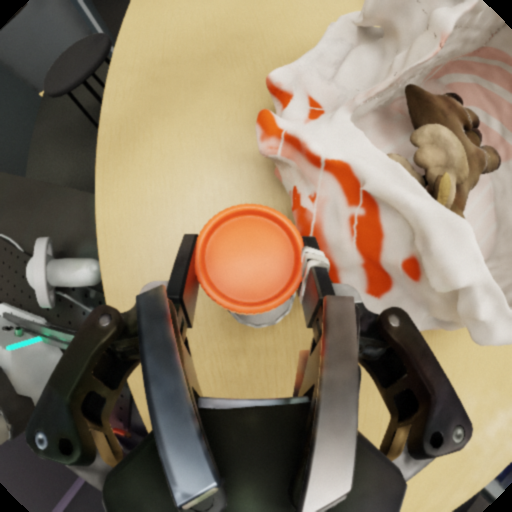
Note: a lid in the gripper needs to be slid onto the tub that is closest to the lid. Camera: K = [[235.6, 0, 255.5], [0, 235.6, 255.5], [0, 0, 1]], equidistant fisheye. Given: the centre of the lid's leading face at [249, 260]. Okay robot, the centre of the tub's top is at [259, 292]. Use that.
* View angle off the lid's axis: 13°
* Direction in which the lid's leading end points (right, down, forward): [-0.05, 0.25, 0.97]
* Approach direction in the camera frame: [-0.02, 0.01, 1.00]

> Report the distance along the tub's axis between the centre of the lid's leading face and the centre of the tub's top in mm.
Hard to tell when looking along the axis: roughly 24 to 40 mm. A look from the side would help.
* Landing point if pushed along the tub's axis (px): [250, 259]
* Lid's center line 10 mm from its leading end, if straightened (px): [249, 260]

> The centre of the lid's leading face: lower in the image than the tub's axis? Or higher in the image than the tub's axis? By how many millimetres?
Higher, 20.0 mm

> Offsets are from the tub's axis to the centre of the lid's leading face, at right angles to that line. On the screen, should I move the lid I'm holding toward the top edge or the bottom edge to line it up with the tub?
bottom

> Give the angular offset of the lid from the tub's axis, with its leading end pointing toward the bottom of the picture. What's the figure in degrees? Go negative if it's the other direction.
14

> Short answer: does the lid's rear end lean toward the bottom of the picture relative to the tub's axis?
No
